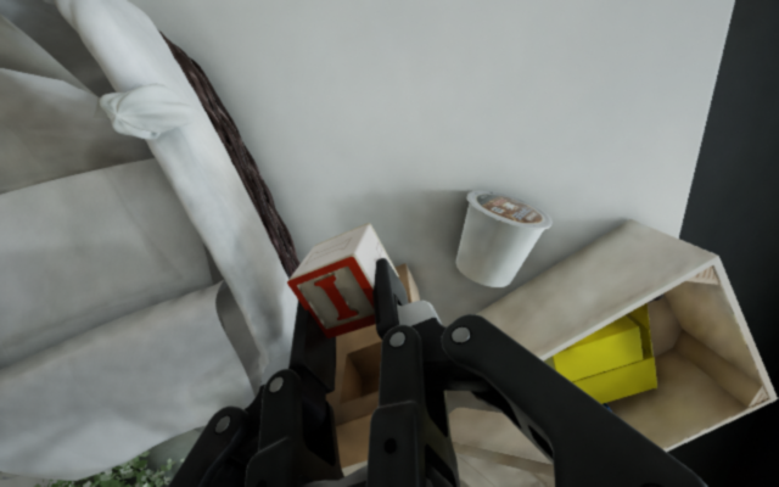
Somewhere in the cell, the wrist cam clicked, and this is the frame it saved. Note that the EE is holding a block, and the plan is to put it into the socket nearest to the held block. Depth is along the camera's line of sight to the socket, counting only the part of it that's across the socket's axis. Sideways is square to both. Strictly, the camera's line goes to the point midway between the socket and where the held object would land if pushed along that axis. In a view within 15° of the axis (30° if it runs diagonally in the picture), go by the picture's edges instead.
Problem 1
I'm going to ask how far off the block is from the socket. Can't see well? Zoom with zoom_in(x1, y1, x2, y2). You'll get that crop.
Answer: zoom_in(260, 240, 490, 470)
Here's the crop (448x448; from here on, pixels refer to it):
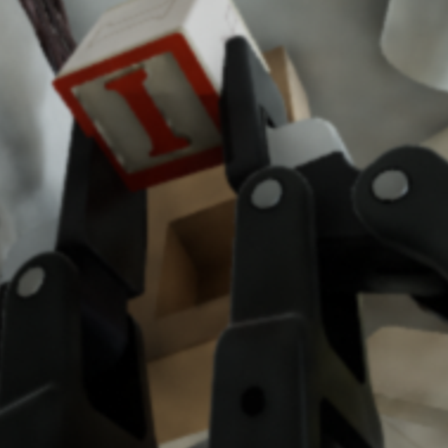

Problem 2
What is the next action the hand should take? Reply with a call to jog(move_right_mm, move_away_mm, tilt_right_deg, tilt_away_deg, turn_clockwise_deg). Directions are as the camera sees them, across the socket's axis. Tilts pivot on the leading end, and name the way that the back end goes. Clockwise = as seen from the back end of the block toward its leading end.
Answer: jog(-8.9, -1.8, 3, -1, -10)

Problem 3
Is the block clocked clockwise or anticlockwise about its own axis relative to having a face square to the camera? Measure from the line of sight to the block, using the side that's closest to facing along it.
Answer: clockwise

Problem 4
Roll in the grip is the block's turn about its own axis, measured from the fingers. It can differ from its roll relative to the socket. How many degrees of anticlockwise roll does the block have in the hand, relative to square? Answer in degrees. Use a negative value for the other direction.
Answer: -9

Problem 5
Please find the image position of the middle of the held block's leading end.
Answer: (203,129)

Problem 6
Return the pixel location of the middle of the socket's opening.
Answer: (220,245)

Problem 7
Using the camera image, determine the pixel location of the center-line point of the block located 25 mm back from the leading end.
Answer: (147,37)

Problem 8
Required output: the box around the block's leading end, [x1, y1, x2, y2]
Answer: [126, 72, 271, 194]

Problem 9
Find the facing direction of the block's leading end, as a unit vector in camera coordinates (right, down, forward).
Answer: [0.44, 0.83, 0.34]

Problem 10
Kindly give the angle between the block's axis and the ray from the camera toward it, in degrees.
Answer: 63 deg

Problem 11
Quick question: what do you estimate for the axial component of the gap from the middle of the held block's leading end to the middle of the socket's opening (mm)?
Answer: 27 mm

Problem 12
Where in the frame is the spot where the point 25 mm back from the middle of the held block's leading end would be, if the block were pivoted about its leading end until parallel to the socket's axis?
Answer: (152,34)

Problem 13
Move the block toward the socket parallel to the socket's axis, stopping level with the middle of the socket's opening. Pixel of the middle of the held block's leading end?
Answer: (251,220)

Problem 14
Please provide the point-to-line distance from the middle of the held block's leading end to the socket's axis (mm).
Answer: 9 mm
